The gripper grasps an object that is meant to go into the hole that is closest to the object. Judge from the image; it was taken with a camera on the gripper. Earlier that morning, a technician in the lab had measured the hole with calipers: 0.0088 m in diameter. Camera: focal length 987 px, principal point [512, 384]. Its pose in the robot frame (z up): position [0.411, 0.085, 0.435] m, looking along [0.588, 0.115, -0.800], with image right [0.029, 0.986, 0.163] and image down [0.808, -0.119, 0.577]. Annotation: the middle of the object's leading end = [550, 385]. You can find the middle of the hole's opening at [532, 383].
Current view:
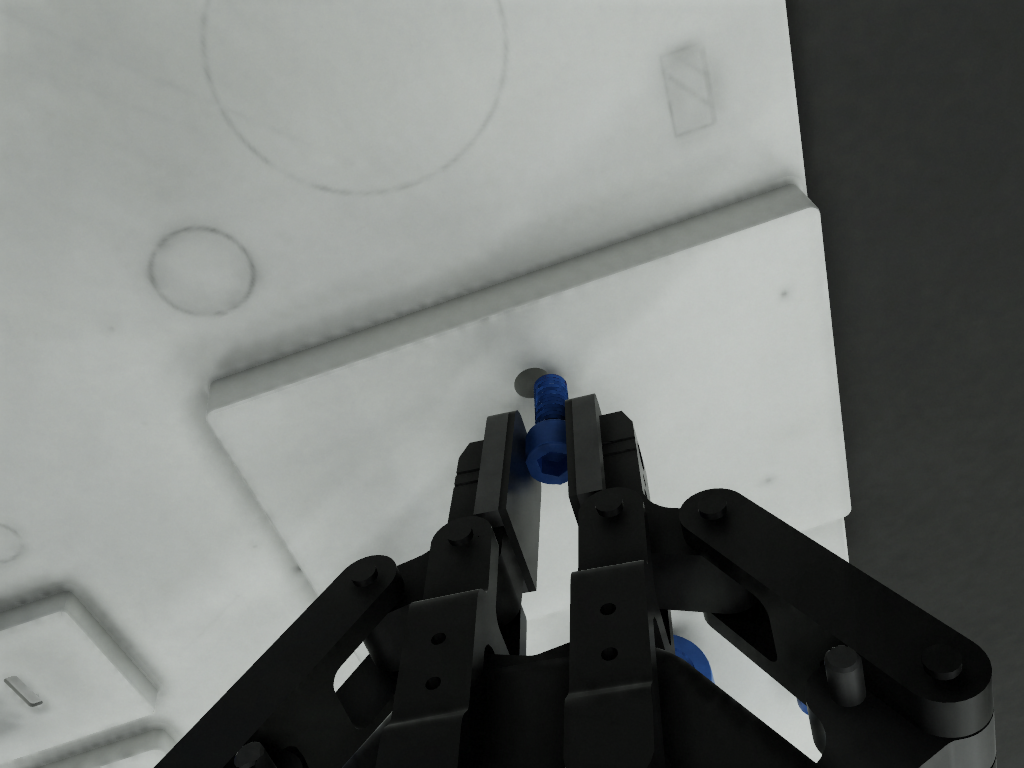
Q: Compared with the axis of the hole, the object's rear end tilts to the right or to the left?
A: left
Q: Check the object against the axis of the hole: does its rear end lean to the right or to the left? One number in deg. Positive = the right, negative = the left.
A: -9
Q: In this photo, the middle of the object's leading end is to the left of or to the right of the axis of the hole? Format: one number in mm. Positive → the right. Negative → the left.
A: 3.9
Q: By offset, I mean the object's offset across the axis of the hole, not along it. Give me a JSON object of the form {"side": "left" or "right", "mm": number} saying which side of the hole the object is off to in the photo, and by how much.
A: {"side": "right", "mm": 3.9}
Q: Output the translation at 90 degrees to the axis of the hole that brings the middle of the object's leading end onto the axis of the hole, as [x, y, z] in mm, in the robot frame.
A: [0.2, -4.0, 0.0]
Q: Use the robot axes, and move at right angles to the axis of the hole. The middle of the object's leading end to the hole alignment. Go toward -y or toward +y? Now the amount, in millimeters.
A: 4.0 mm -y
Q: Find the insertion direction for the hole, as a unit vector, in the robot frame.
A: [0.00, 0.00, -1.00]
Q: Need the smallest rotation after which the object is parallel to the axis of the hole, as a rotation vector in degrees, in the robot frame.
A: [-9, -1, 0]
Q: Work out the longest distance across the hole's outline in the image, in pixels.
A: 36
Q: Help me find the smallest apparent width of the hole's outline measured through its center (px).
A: 29
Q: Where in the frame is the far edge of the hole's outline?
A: [537, 397]
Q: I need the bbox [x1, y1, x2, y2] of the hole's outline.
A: [514, 368, 550, 398]
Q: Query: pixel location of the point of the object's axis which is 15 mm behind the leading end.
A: [552, 425]
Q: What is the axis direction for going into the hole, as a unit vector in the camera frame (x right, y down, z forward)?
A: [-0.16, -0.58, 0.80]
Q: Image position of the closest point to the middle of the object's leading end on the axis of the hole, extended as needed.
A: [534, 388]
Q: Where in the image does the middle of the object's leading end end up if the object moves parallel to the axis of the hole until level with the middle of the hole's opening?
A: [548, 380]
